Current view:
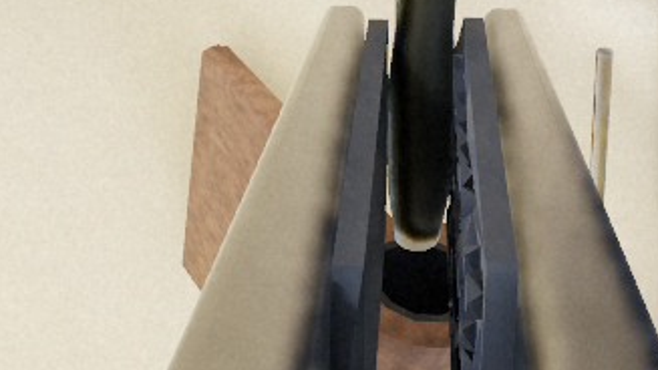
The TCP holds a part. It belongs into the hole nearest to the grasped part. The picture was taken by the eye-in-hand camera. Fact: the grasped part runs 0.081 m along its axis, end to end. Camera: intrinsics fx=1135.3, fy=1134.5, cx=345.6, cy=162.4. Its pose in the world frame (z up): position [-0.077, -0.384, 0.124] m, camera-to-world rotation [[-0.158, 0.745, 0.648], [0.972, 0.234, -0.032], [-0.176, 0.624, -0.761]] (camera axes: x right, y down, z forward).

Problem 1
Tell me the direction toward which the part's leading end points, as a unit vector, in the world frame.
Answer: [0.98, 0.18, 0.03]
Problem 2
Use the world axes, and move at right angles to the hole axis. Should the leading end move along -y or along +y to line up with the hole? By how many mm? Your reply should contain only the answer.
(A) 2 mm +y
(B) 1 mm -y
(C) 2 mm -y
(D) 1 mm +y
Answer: A
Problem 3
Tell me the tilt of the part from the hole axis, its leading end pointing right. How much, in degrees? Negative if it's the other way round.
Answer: 10
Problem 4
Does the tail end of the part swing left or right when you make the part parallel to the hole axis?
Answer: right
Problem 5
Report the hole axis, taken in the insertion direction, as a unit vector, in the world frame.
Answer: [1.00, 0.00, 0.00]
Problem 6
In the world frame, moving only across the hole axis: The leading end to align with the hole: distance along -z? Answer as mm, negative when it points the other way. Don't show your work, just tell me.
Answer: 0
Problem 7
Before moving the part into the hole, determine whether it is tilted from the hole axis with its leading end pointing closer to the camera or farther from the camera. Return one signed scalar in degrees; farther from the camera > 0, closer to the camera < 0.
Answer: -1
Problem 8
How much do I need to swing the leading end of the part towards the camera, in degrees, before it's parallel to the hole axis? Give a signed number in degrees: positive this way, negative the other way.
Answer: -1
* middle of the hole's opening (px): [422, 278]
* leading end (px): [416, 236]
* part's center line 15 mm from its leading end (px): [420, 126]
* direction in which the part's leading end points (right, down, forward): [0.01, 0.79, 0.61]
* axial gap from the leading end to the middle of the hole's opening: 6 mm
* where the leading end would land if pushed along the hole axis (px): [406, 273]
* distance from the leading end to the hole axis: 2 mm
